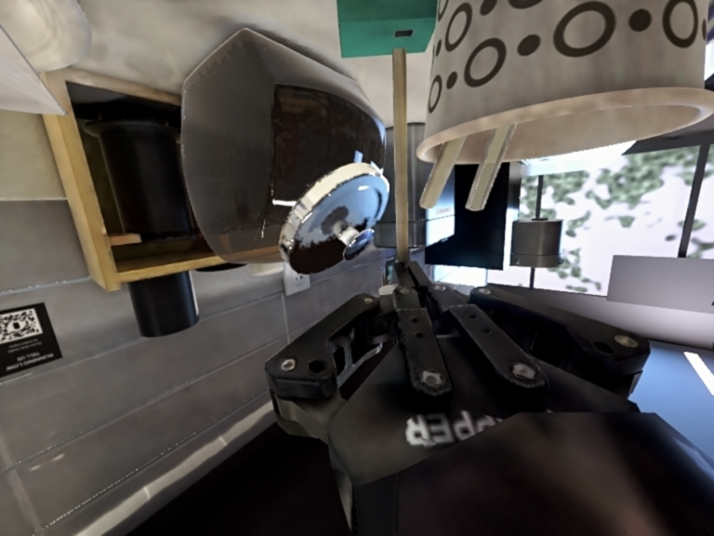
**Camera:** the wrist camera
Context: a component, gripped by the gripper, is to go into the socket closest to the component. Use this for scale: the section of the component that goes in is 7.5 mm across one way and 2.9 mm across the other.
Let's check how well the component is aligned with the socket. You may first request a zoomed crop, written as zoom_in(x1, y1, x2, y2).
zoom_in(350, 0, 470, 120)
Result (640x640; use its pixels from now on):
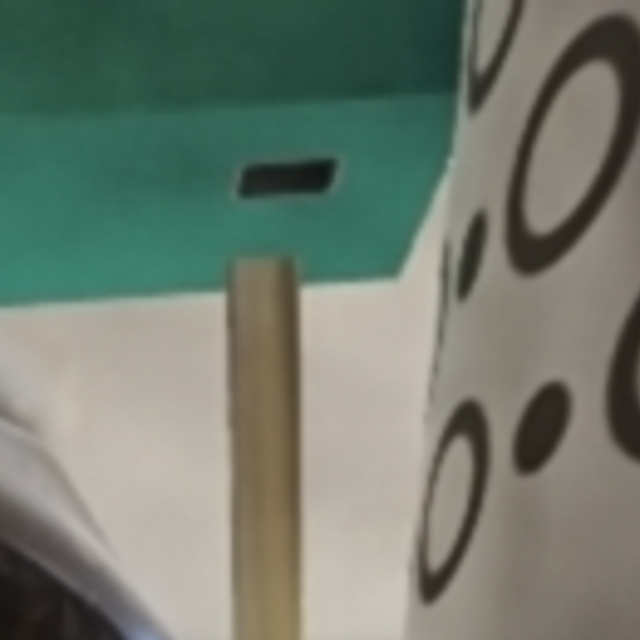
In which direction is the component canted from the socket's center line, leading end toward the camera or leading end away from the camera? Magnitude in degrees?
Toward, 0.1°
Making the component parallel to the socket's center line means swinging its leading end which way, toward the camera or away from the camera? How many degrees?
Away, 0.1°
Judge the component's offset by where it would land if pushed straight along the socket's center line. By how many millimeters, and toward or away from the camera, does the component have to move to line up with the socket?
3.2 mm away from the camera.
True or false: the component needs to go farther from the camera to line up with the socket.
True
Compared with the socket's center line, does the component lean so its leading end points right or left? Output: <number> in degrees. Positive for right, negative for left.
0.2
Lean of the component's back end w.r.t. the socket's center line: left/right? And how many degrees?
Left, 0.2°
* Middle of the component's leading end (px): (262, 265)
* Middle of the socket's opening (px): (287, 178)
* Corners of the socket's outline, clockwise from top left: (243, 165), (340, 158), (329, 191), (235, 198)
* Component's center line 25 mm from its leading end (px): (268, 537)
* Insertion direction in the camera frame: [-0.06, -0.97, -0.22]
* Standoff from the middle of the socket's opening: 8.8 mm
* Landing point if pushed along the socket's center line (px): (260, 164)
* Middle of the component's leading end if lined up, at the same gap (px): (289, 278)
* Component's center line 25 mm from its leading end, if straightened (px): (269, 537)
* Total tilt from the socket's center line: 0.3°
